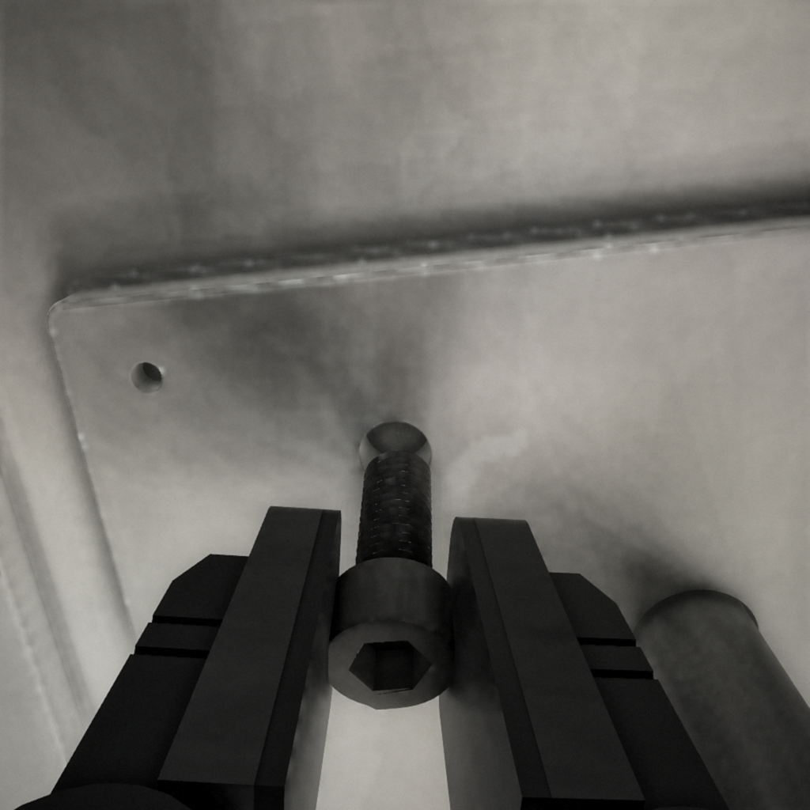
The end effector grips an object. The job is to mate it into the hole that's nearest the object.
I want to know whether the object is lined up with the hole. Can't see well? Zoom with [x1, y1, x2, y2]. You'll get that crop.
[210, 350, 550, 690]
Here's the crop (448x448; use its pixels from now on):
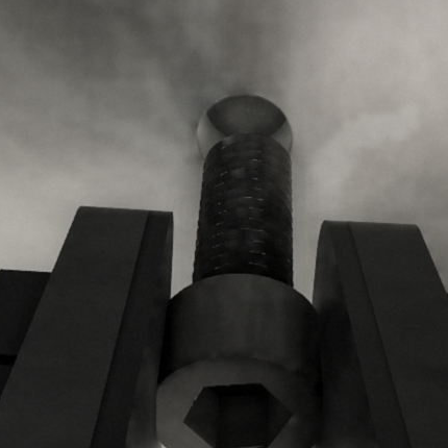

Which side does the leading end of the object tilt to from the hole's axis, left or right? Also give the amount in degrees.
left, 1°

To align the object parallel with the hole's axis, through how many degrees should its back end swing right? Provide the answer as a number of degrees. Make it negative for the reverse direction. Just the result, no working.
-1

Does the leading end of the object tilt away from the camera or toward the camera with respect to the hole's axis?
toward

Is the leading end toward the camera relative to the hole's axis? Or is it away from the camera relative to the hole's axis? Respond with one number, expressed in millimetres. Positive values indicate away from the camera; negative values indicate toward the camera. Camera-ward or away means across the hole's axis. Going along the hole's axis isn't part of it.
+2

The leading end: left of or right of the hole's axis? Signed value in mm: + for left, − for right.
-1

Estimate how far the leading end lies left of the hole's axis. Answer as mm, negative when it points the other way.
-1
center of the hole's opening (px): (244, 138)
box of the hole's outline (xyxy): [197, 95, 290, 180]
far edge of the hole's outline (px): (240, 180)
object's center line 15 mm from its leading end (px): (242, 281)
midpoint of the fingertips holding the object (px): (239, 379)
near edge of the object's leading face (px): (250, 130)
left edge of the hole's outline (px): (197, 135)
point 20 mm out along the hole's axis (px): (234, 247)
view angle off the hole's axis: 25°
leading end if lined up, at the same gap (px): (243, 148)
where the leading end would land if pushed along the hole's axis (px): (248, 155)
